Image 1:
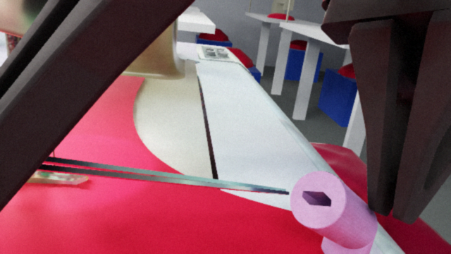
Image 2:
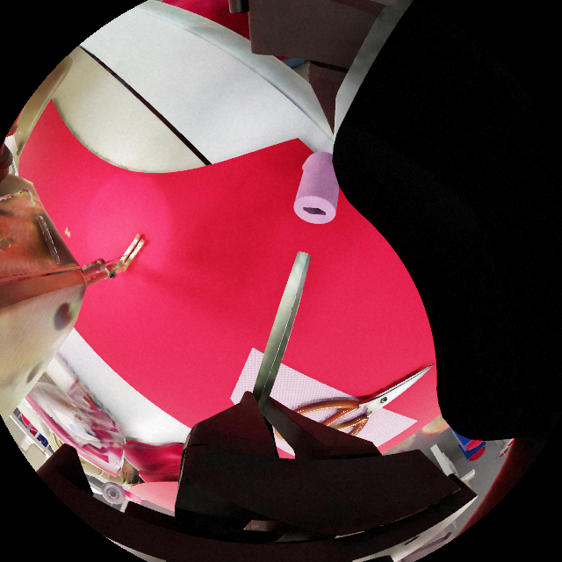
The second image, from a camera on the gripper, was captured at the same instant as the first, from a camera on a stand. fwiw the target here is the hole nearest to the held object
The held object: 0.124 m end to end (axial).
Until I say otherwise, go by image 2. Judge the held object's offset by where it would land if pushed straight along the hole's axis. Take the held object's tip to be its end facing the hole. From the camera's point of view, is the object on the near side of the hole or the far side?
The far side.

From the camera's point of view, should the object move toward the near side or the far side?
Toward the near side.

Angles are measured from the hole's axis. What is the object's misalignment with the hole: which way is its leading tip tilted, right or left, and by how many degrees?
Right, 4 degrees

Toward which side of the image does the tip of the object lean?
Right

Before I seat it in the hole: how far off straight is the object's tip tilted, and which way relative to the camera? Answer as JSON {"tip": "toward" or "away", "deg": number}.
{"tip": "toward", "deg": 15}

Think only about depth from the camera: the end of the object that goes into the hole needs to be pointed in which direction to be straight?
Away from the camera
